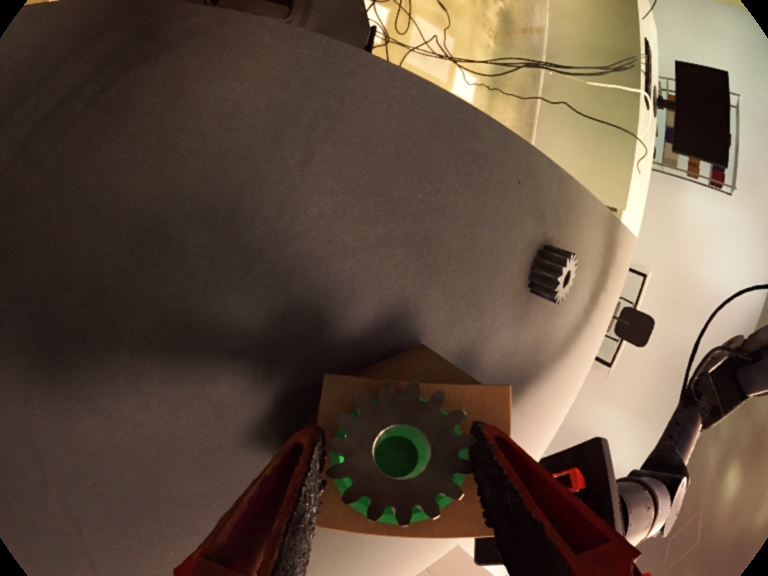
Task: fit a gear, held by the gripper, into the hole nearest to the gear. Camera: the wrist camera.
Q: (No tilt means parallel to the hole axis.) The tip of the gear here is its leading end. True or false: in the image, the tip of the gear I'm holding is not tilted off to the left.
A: False
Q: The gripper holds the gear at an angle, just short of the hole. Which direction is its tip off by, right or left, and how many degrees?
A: Left, 3 degrees
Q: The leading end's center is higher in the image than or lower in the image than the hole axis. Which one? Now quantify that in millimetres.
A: Higher, 2.0 mm
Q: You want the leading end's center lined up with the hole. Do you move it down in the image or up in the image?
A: Down
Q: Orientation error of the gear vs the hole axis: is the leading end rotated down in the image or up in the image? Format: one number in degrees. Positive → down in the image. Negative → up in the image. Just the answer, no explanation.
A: 8
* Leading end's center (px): x=396, y=456
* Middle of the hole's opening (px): x=399, y=460
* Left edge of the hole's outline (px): x=339, y=459
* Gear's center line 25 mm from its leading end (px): x=401, y=451
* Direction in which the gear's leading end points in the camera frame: [-0.02, 0.55, 0.83]
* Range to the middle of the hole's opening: 12.1 cm
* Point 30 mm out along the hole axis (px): x=400, y=469
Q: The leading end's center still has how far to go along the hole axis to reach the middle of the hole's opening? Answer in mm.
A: Hard to tell from nearly end-on: probably 5 to 18 mm. A side view would help.
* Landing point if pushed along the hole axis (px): x=396, y=455
